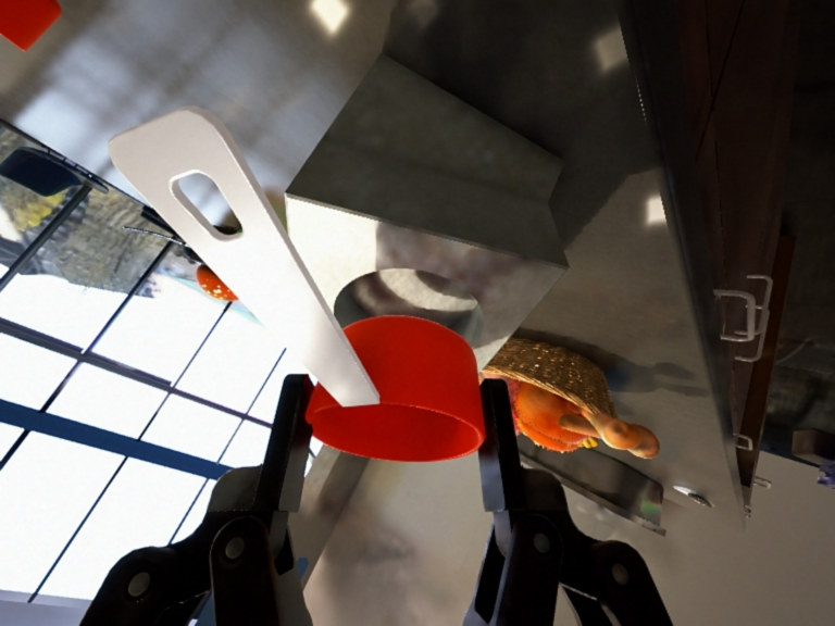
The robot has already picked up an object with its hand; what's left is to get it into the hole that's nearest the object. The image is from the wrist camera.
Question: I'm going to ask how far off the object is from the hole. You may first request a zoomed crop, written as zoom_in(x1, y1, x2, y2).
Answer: zoom_in(230, 230, 530, 530)
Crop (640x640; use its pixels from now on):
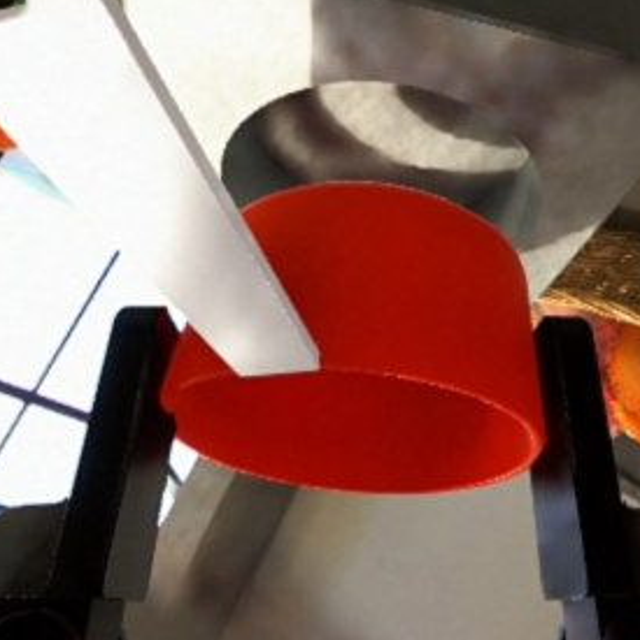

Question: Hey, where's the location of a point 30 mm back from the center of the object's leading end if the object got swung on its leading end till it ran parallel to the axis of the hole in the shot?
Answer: [350, 421]

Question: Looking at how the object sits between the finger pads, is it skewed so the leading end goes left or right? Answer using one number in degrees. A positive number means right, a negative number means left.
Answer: 5

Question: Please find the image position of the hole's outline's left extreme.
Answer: [221, 180]

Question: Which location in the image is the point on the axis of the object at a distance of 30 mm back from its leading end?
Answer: [352, 422]

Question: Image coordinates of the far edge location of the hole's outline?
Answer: [369, 282]

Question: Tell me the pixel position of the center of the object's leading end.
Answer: [370, 266]

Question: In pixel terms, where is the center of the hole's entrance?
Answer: [380, 201]

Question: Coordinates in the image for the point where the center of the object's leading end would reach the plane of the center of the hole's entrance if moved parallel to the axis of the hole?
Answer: [376, 217]

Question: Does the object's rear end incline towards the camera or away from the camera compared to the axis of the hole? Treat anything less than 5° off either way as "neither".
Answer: neither

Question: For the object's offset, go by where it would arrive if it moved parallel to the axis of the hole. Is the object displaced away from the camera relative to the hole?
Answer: Yes

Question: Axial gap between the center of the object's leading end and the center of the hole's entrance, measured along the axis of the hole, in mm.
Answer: 11.6 mm

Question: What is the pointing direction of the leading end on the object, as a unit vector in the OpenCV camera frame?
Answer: [0.07, -0.77, 0.63]

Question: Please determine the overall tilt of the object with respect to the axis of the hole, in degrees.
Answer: 1°
